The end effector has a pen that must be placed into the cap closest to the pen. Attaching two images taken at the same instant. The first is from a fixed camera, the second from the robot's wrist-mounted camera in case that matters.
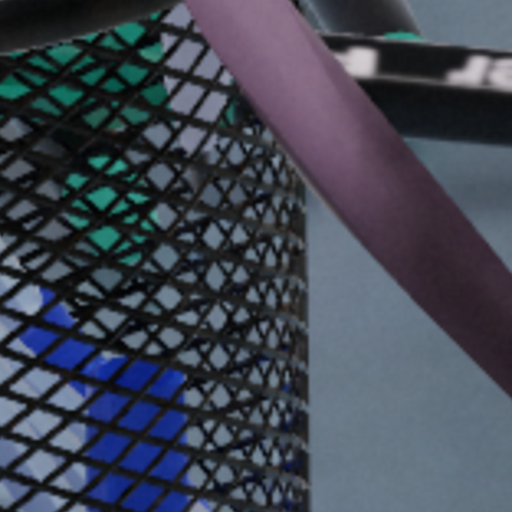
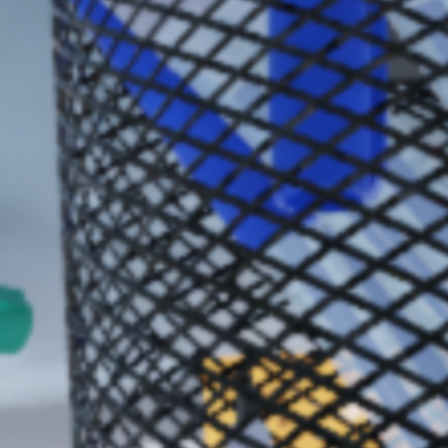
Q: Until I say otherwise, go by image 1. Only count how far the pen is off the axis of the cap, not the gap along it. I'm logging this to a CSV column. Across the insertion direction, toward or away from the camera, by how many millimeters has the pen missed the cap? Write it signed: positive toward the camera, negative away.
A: -4
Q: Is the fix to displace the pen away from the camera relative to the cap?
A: No
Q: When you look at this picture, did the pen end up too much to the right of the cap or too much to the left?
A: right
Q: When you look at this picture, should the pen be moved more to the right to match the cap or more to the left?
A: left
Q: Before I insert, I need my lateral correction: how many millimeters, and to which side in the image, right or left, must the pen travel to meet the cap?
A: 7 mm, left
